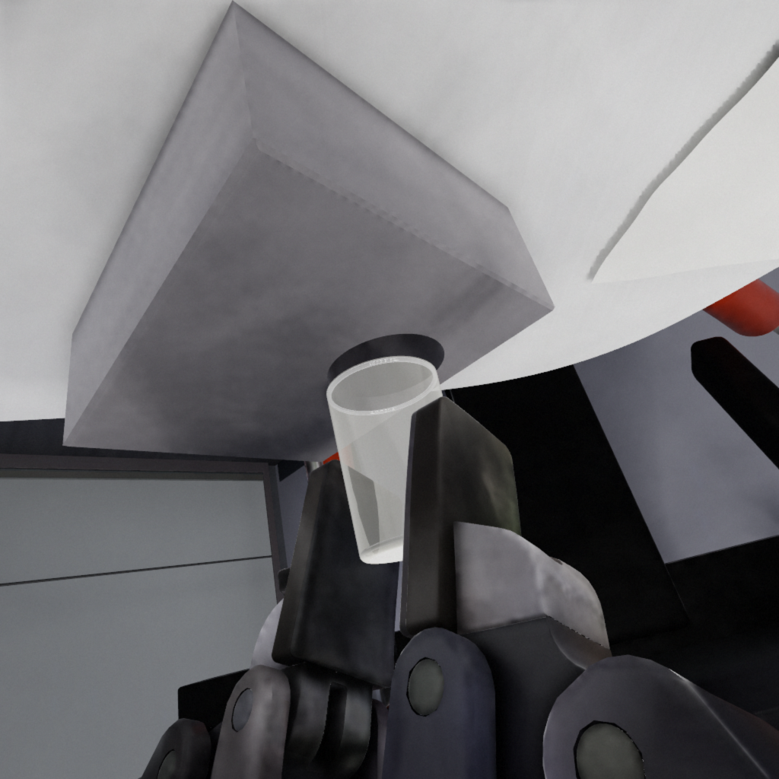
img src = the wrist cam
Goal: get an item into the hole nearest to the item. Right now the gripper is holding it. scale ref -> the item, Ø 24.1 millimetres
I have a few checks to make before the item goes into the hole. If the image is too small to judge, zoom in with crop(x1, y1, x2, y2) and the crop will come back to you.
crop(260, 290, 480, 510)
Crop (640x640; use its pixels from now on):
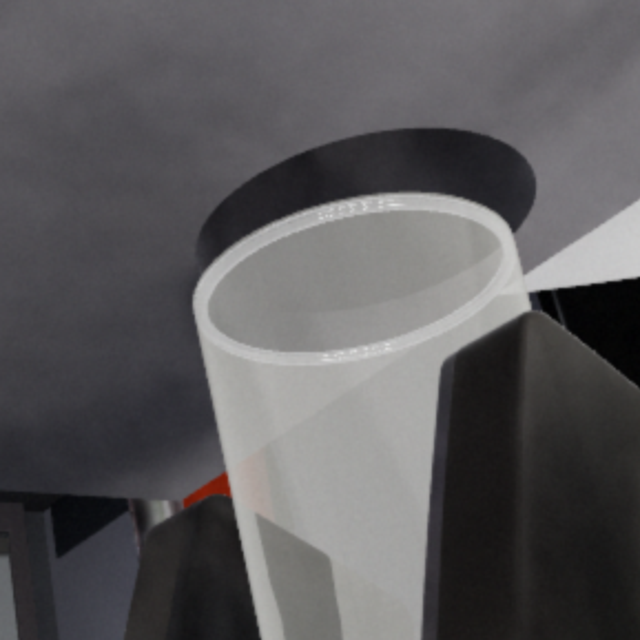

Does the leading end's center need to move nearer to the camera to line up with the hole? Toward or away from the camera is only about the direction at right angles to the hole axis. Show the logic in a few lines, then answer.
Leading end at [355, 281], hole at [368, 229]
Gap along the axis ≈ 2.1 mm
Pushed straight in, it lands at [349, 256]
Its miss has a component of 21.7 px further from the camera
Scale that way ≈ 6.41 px/mm
Offset = 21.7 / 6.41 = 3.4 mm
=> yes

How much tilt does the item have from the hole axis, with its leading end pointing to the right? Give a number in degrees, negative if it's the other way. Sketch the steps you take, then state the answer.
Leading end at [355, 281]
20 mm back along its center line: [415, 539]
If it were straight, that would be at [419, 539]
The difference has a component of 4.6 px to the left
At about 14.86 px/mm, that's 4.6 / 14.86 = 0.3 mm
Its back end leans asin(0.3 / 20) = 1° that way, so its leading end points to the right
=> 1

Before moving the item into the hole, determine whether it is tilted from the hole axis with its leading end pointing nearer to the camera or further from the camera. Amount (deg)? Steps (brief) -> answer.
Leading end at [355, 281]
20 mm back along its center line: [415, 539]
If it were straight, that would be at [419, 539]
The difference has a component of 1.1 px nearer to the camera
At about 4.05 px/mm, that's 1.1 / 4.05 = 0.3 mm
Its back end leans asin(0.3 / 20) = 1° that way, so its leading end points further from the camera
=> further, 1°
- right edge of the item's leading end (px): [514, 243]
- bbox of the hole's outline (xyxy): [195, 128, 536, 312]
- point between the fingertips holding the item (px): [433, 495]
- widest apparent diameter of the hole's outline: 349 px
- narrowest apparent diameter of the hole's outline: 168 px
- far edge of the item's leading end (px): [373, 346]
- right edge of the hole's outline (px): [536, 186]
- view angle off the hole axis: 62°
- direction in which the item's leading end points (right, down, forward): [-0.21, -0.87, 0.45]
